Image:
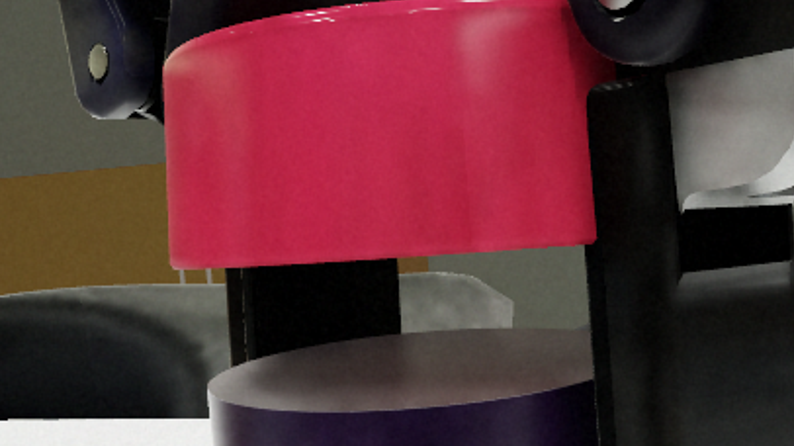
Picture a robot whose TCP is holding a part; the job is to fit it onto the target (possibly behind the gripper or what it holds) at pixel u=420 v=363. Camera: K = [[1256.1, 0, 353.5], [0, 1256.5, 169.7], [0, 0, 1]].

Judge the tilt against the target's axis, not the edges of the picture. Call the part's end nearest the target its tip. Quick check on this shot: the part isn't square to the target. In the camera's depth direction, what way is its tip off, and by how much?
Toward the camera, 4°
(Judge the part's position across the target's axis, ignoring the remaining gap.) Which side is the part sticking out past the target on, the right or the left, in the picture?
right
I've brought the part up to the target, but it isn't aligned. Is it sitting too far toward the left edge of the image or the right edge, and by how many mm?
The right edge, 1.9 mm
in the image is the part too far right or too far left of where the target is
too far right
